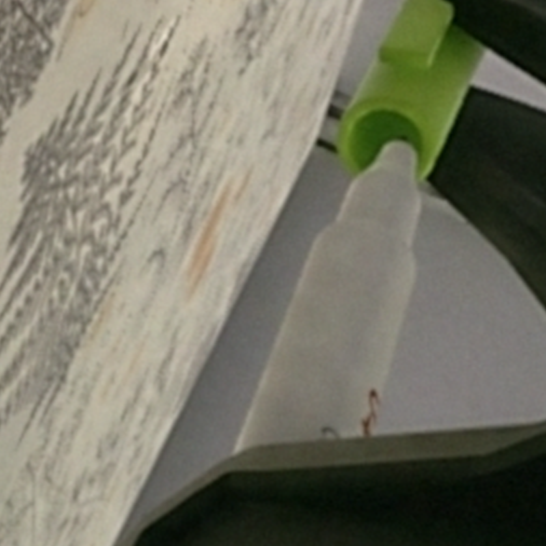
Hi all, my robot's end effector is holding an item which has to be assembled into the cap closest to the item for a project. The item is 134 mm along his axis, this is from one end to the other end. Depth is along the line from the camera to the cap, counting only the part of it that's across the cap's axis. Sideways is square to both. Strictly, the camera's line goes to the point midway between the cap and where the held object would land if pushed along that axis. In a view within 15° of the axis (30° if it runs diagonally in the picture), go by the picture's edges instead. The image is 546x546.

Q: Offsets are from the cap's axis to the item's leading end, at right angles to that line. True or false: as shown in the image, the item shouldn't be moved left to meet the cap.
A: False
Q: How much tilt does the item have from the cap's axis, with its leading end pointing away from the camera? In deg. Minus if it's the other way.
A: -7
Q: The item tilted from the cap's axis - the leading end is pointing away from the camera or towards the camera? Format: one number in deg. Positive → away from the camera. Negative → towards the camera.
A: -7
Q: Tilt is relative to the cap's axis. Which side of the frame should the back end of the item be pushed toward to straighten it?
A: Left
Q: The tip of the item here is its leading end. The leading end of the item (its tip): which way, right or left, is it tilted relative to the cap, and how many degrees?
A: Left, 4°
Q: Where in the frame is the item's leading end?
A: (405, 137)
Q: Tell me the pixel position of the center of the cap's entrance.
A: (385, 144)
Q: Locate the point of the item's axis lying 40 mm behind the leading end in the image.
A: (327, 371)
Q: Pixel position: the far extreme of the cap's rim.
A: (370, 175)
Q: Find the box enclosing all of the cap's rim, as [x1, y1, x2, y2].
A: [348, 109, 423, 179]
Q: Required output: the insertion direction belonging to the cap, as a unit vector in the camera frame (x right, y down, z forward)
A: [0.26, -0.36, 0.90]
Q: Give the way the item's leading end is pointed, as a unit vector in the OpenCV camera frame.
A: [0.24, -0.48, 0.84]
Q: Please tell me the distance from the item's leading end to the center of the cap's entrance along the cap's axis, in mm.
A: 2.8 mm
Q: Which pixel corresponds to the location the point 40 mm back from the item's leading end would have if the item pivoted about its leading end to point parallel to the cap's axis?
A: (317, 316)
